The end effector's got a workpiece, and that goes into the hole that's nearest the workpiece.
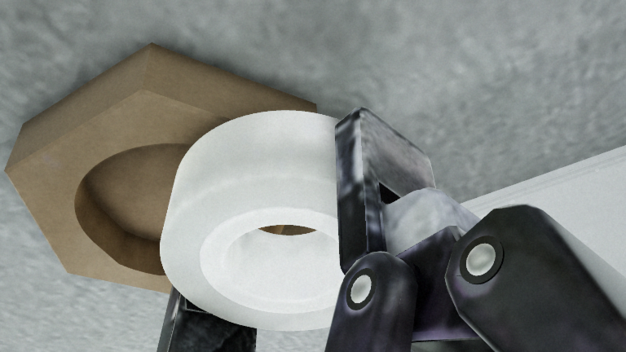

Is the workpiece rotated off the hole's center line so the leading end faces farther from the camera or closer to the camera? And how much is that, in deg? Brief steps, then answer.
Leading end at (286, 201)
10 mm back along its center line: (284, 233)
If it were straight, that would be at (287, 235)
The difference has a component of 1.5 px closer to the camera
At about 2.71 px/mm, that's 1.5 / 2.71 = 0.6 mm
Its back end leans asin(0.6 / 10) = 3° that way, so its leading end points farther from the camera
Final answer: 3° farther
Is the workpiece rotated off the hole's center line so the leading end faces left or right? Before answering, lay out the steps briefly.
Leading end at (286, 201)
10 mm back along its center line: (284, 233)
If it were straight, that would be at (287, 235)
The difference has a component of 3.3 px left
At about 4.42 px/mm, that's 3.3 / 4.42 = 0.7 mm
Its back end leans asin(0.7 / 10) = 4° that way, so its leading end points right
Final answer: right
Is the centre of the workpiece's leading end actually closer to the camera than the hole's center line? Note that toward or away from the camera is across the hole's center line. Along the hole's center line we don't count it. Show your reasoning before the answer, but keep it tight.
Leading end at (286, 201), hole at (181, 219)
Gap along the axis ≈ 8.2 mm
Pushed straight in, it lands at (285, 176)
Its miss has a component of 46.0 px closer to the camera
Scale that way ≈ 2.54 px/mm
Offset = 46.0 / 2.54 = 18.1 mm
Final answer: yes
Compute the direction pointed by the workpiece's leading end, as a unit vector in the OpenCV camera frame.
[0.00, -0.69, 0.72]
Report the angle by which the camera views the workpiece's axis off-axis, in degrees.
46
